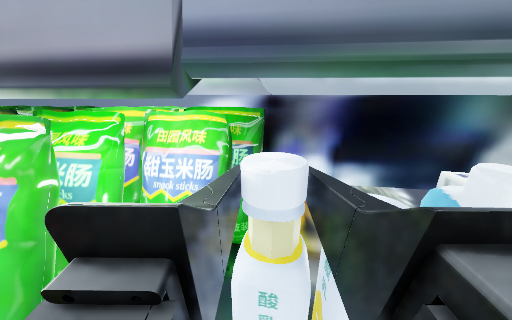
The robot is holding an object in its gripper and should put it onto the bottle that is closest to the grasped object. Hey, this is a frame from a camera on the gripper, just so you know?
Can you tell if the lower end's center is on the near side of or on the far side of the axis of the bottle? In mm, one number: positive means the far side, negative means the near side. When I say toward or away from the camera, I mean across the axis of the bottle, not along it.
0.2

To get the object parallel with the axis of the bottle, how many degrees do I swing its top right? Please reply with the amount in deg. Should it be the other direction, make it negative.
1

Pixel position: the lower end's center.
(273, 202)

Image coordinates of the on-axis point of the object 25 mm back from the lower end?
(274, 162)

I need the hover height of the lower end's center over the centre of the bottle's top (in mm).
2.7 mm

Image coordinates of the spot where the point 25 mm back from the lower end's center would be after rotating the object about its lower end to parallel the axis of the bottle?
(274, 162)

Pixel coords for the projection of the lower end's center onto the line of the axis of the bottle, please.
(274, 203)

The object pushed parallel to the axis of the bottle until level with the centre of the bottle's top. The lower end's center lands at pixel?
(273, 206)

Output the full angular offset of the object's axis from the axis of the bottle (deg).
1°
